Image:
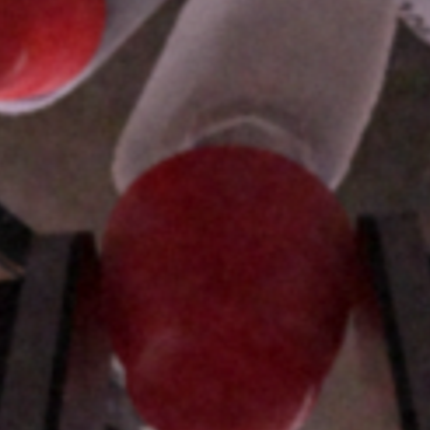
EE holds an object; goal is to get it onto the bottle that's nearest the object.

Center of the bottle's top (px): (244, 187)
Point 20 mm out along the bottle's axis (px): (242, 234)
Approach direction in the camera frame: [0.05, -0.37, 0.93]
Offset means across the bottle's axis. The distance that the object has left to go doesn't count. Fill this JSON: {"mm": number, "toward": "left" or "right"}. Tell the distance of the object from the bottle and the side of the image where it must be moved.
{"mm": 2, "toward": "right"}
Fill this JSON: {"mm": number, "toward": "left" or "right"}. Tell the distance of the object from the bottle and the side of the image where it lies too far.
{"mm": 2, "toward": "left"}
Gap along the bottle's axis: 40 mm
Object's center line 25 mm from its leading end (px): (222, 371)
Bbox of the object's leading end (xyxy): [102, 142, 357, 370]
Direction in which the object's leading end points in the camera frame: [0.05, -0.37, 0.93]
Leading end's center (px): (228, 262)
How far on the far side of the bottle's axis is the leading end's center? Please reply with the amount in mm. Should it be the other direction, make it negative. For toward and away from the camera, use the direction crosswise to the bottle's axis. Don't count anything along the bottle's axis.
-5
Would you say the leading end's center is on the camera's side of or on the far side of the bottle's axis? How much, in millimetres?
Camera's side, 5 mm
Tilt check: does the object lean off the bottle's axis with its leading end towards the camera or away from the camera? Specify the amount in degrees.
0°
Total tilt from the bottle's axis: 0°
